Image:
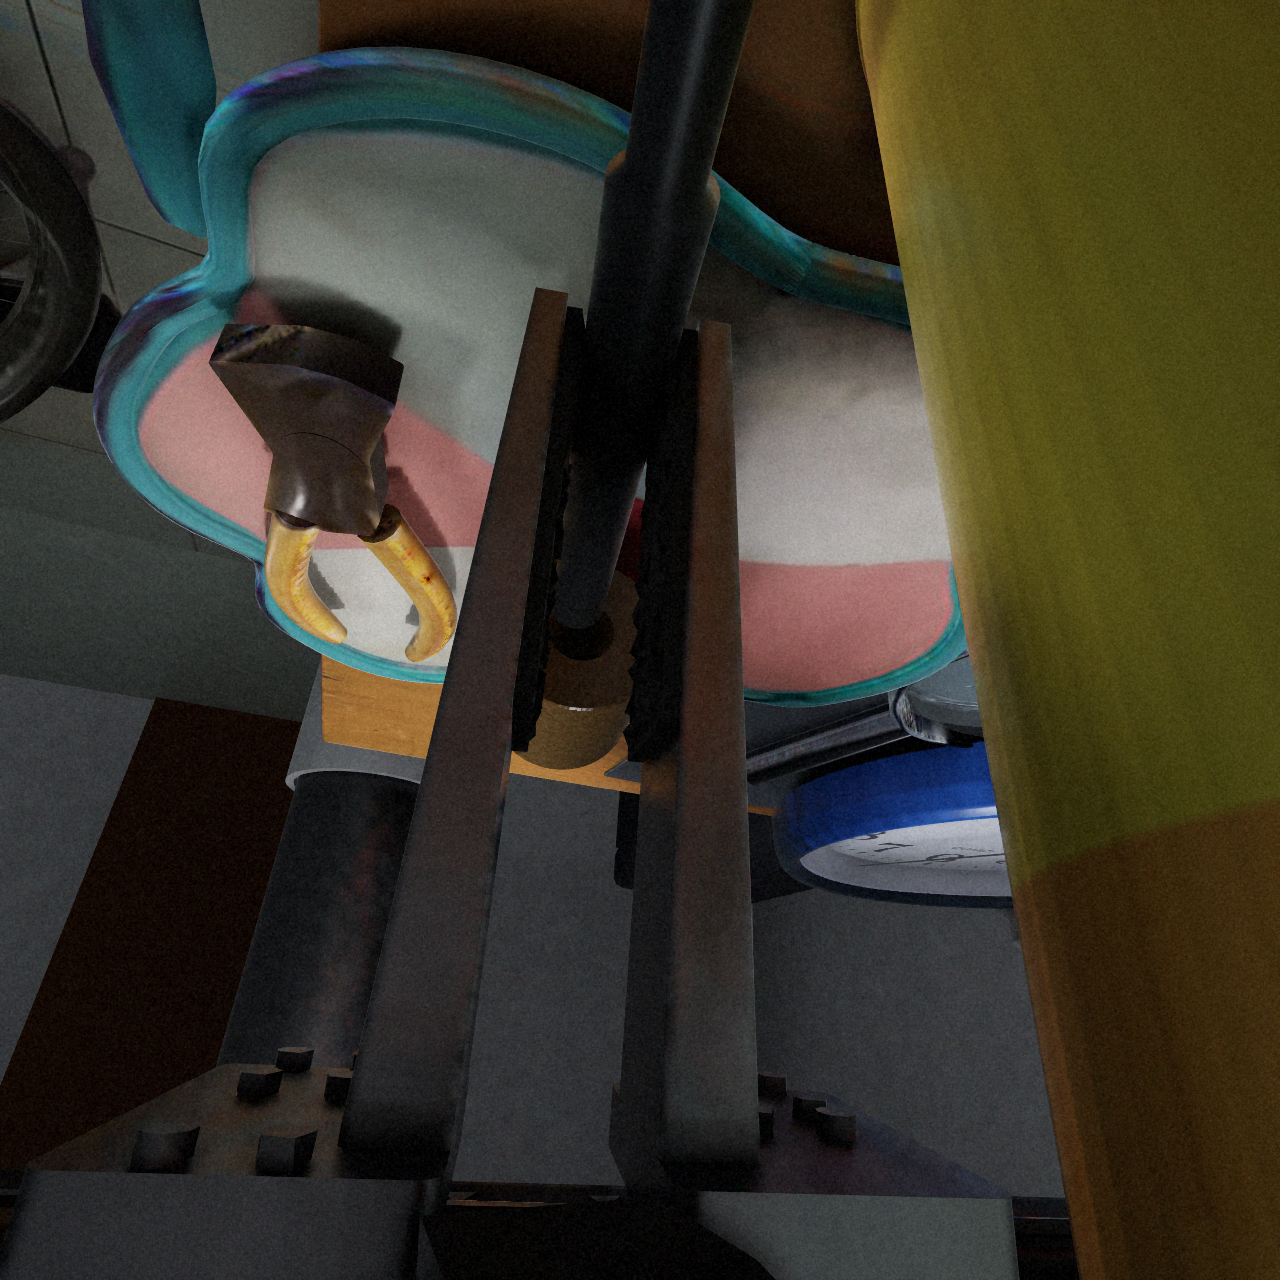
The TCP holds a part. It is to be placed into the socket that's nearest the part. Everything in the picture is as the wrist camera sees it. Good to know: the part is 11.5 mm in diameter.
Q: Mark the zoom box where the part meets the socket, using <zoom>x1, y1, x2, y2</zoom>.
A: <zoom>420, 420, 680, 680</zoom>
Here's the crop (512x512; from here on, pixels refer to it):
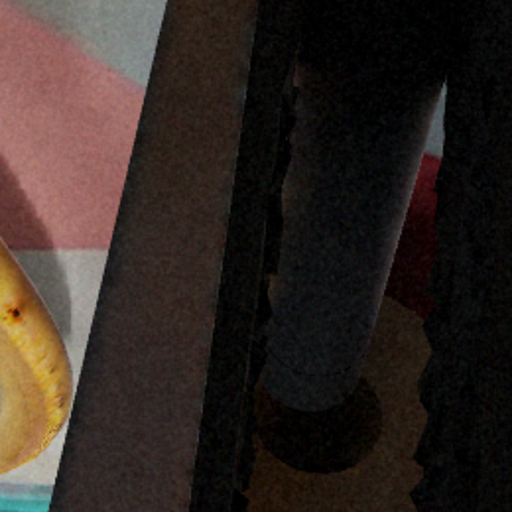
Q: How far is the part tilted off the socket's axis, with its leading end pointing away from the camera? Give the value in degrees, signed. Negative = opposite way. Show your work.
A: If it were straight, the part would be seen about 31° from end-on
It's seen about 25° from end-on
Its tail end leans 31 - 25 = 6° toward the camera, so its leading end points away from the camera
=> 6
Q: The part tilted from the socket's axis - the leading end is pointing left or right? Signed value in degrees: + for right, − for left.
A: 1
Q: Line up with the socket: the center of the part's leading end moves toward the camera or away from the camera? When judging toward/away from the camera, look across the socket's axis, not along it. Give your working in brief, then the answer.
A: Leading end at [308, 365], socket at [318, 414]
Gap along the axis ≈ 7.7 mm
Pushed straight in, it lands at [300, 398]
Its miss has a component of 11.3 px away from the camera
Scale that way ≈ 7.56 px/mm
Offset = 11.3 / 7.56 = 1.5 mm
=> toward
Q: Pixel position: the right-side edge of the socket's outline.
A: [381, 431]
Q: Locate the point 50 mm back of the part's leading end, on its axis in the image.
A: [363, 102]
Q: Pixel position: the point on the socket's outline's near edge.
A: [303, 471]
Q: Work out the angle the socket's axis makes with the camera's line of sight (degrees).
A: 29 degrees
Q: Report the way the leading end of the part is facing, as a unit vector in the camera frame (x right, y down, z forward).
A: [-0.17, 0.38, 0.91]
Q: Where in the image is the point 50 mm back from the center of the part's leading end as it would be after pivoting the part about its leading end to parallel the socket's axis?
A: [385, 61]
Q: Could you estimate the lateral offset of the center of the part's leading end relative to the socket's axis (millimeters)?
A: 2.9 mm
